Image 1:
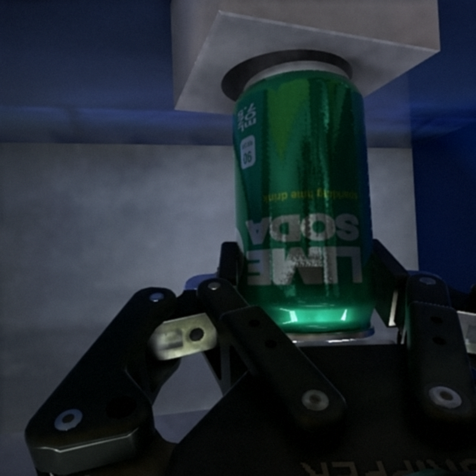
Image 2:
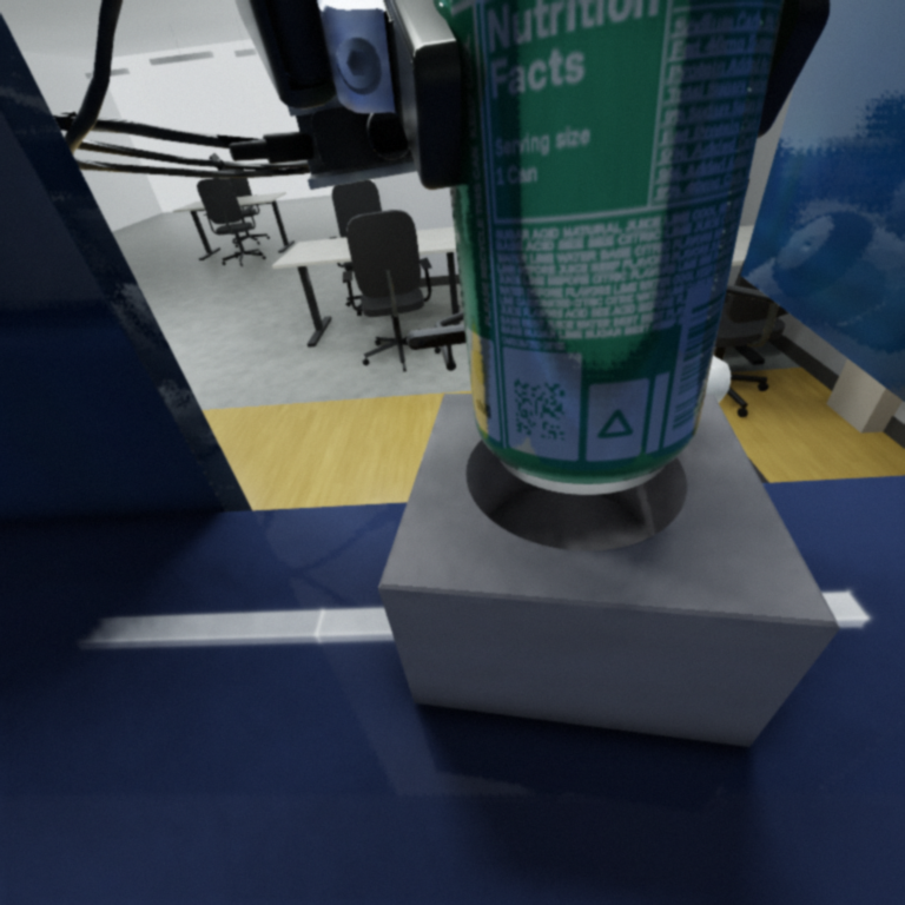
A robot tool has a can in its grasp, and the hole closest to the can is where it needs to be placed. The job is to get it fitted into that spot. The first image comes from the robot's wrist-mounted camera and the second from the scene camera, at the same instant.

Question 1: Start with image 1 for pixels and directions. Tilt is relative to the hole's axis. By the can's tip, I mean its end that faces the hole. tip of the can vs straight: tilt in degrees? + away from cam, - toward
+5°
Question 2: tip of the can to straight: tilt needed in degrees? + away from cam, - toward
-5°
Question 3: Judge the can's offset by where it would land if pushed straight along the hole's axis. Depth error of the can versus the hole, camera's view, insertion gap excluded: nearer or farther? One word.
nearer
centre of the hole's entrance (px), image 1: [285, 83]
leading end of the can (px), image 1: [295, 90]
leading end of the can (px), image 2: [579, 443]
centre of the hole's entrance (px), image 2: [571, 468]
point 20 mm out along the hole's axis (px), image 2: [576, 407]
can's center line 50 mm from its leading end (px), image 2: [586, 254]
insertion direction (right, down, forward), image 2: [0.09, 0.79, 0.61]
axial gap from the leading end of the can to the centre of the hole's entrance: 5 mm
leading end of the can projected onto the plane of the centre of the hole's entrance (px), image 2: [577, 457]
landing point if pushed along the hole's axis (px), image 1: [294, 79]
